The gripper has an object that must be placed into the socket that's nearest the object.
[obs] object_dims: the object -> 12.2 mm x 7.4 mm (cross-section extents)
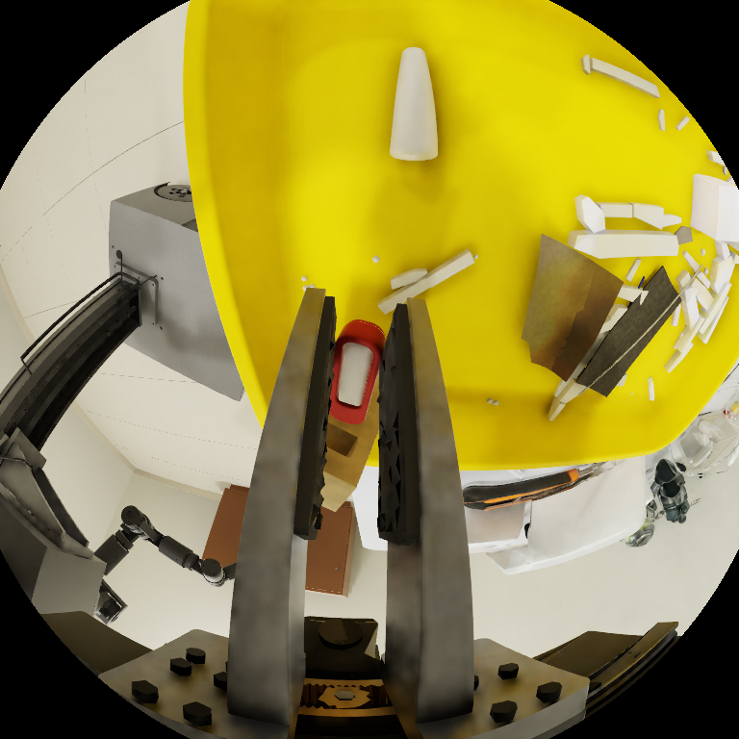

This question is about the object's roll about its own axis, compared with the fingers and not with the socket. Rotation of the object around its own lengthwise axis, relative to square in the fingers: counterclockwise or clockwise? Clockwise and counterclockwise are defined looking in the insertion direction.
clockwise
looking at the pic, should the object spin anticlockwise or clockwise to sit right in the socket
clockwise
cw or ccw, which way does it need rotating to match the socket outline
cw
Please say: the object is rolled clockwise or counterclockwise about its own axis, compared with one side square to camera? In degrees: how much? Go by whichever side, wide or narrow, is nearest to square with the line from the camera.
clockwise, 7.6 deg
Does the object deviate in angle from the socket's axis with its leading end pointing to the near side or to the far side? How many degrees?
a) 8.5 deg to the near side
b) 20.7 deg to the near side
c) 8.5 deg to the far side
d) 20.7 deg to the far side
c
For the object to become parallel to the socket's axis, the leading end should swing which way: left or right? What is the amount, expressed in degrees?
left, 8.5 deg
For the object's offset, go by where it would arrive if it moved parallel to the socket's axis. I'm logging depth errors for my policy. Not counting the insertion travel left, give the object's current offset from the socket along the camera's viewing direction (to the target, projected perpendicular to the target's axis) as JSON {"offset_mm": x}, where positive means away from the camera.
{"offset_mm": 1.9}
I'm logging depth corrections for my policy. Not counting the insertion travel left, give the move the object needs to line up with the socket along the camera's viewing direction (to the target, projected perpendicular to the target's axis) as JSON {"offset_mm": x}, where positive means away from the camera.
{"offset_mm": -1.9}
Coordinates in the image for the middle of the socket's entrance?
(336, 439)
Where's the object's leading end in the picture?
(348, 414)
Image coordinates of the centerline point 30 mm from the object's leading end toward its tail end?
(359, 353)
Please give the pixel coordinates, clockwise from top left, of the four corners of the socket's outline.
(324, 420), (359, 438), (350, 458), (313, 439)
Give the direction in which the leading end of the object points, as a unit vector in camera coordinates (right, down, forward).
[-0.16, 0.65, 0.74]
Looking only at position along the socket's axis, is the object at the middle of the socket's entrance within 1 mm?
no
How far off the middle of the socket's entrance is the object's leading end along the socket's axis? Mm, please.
13.6 mm
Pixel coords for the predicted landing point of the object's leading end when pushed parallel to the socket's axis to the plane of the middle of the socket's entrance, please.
(337, 434)
